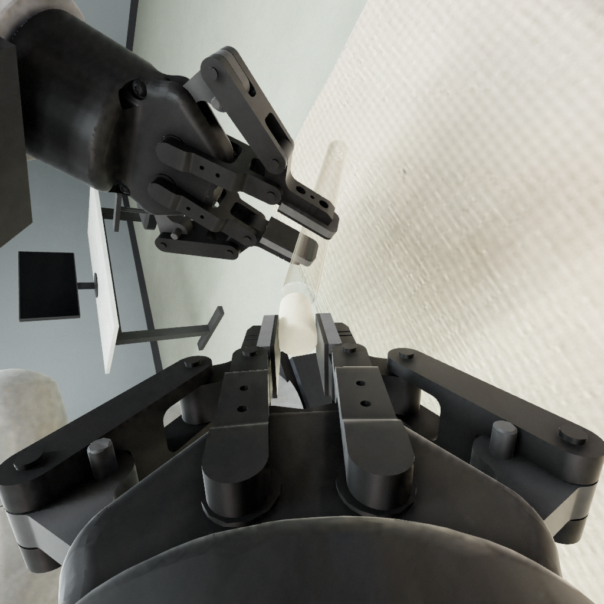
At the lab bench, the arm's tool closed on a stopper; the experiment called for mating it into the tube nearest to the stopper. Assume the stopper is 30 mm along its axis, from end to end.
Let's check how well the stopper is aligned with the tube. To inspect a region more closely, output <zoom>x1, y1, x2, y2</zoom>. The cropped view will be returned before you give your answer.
<zoom>240, 250, 350, 360</zoom>
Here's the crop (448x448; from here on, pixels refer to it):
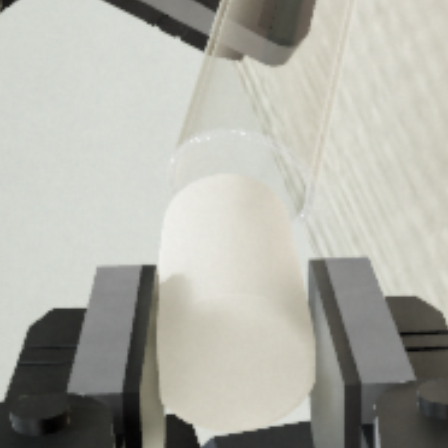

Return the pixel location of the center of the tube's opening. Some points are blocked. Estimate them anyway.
(240, 189)

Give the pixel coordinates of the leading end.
(226, 224)

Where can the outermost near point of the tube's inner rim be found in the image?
(252, 143)

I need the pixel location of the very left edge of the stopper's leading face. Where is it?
(164, 213)

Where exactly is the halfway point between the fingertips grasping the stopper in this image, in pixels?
(237, 365)

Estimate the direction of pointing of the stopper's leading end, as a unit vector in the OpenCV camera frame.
[-0.04, -0.53, 0.84]

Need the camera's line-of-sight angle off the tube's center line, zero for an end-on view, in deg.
46°

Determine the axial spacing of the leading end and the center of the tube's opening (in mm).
7.0 mm

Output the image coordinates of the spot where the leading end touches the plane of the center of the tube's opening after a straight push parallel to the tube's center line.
(236, 186)

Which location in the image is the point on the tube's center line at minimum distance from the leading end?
(230, 227)

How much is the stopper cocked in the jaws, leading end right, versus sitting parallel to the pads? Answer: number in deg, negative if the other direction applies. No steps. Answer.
0

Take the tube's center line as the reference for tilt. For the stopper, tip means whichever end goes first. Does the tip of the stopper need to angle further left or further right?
Further right

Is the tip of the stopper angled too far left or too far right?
Too far left

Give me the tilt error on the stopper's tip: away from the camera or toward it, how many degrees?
Away from the camera, 16°

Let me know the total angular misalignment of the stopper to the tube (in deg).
19°
